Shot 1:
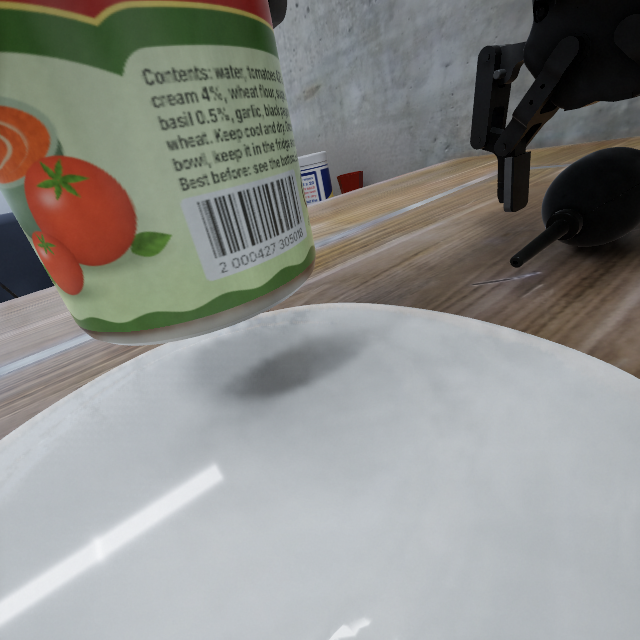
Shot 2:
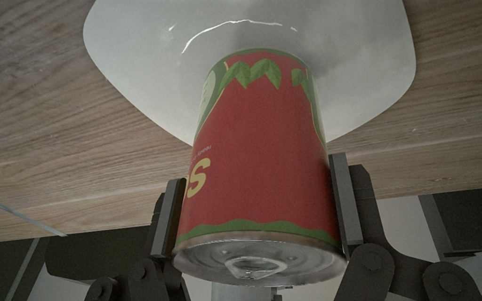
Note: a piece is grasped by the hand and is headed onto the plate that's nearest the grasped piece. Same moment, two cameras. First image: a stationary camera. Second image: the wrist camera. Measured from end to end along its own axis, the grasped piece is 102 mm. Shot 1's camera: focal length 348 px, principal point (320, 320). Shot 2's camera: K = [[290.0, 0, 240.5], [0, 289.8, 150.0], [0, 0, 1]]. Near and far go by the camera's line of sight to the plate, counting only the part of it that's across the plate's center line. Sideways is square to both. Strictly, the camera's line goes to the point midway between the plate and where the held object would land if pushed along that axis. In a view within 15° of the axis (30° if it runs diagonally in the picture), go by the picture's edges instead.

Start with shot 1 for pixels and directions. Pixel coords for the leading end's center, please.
(208, 289)

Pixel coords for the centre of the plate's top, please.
(217, 422)

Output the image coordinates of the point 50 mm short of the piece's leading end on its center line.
(138, 90)

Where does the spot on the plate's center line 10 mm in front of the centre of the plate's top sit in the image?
(204, 393)

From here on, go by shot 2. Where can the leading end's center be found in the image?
(259, 91)

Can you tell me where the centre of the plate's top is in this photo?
(249, 89)

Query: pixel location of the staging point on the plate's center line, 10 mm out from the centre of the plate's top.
(249, 99)

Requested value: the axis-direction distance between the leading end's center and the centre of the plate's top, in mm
29 mm

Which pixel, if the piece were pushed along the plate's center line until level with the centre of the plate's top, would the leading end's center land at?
(260, 61)

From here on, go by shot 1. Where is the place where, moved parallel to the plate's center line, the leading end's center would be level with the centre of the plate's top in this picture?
(238, 369)

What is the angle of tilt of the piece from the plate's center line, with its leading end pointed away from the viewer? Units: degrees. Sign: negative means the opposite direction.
2

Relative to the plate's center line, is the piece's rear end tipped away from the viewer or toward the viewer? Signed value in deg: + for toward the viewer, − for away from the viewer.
2

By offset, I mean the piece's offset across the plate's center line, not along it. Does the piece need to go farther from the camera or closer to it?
Closer to the camera, by 22 mm.

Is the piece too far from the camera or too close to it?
Too far from the camera, by 22 mm.

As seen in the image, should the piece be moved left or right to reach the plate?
Left

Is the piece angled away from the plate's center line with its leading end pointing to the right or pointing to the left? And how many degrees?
Left, 1°

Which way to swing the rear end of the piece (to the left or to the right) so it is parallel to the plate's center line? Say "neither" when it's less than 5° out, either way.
neither

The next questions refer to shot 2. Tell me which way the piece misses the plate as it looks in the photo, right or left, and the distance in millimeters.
Right, 6 millimeters

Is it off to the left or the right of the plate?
right
